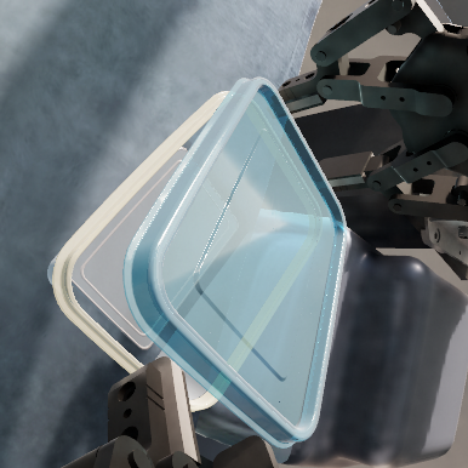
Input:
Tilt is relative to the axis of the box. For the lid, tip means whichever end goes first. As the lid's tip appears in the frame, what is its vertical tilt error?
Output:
Tip tilted down
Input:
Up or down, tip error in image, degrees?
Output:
Down 13.2°
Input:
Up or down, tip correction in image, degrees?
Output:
Up 13.2°
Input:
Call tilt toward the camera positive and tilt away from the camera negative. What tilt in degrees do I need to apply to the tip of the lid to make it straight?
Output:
-14.9°
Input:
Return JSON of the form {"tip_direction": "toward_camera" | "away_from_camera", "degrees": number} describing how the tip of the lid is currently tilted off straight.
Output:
{"tip_direction": "toward_camera", "degrees": 14.9}
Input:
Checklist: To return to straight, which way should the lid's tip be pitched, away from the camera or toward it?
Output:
The tip should be pitched 14.9° away from the camera.
